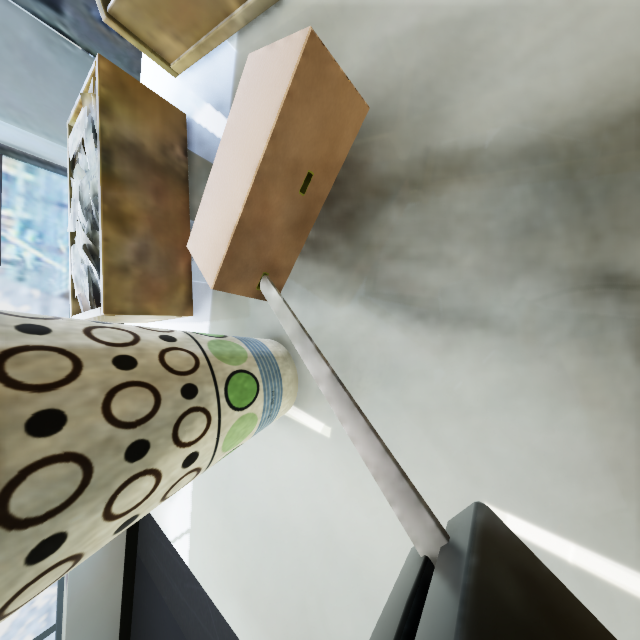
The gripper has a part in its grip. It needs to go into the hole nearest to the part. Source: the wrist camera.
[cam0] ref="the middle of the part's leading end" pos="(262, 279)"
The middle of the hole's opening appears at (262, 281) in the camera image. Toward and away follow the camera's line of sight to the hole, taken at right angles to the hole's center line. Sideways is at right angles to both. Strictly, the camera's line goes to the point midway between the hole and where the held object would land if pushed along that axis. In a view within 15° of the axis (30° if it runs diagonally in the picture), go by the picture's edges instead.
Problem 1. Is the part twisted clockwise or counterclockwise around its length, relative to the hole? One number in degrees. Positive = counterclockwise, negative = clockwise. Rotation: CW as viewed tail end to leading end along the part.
5
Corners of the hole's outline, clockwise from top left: (263, 272), (268, 274), (261, 289), (256, 288)
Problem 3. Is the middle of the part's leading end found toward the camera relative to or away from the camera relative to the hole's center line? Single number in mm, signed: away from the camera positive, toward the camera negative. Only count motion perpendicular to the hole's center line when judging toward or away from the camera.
-4.9
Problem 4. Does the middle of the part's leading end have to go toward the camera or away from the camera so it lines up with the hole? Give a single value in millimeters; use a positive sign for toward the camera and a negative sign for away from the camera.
-4.9
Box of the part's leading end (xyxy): [258, 273, 266, 286]
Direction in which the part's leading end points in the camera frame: [-0.47, -0.59, 0.66]
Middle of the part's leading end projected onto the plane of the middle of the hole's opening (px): (256, 273)
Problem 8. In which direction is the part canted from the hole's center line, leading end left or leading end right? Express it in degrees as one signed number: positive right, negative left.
5
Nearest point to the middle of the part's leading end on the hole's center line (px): (268, 288)
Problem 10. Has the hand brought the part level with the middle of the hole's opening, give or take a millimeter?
No
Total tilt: 6°
